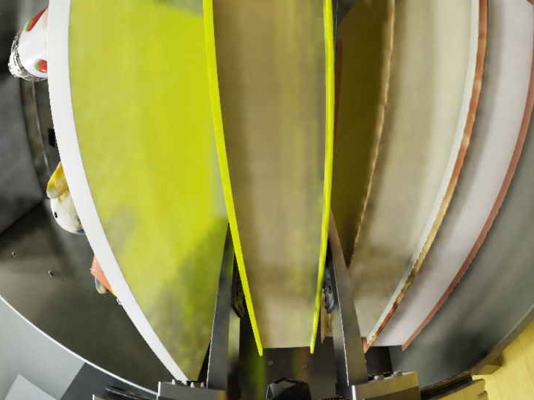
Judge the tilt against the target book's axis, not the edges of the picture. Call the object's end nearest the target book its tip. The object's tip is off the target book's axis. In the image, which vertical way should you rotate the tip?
Down
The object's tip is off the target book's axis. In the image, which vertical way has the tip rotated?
Up
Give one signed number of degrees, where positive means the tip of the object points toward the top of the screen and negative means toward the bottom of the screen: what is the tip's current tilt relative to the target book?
7
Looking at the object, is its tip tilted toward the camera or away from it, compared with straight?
away
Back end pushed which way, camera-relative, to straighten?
Away from the camera.
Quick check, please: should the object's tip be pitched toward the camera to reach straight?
Yes
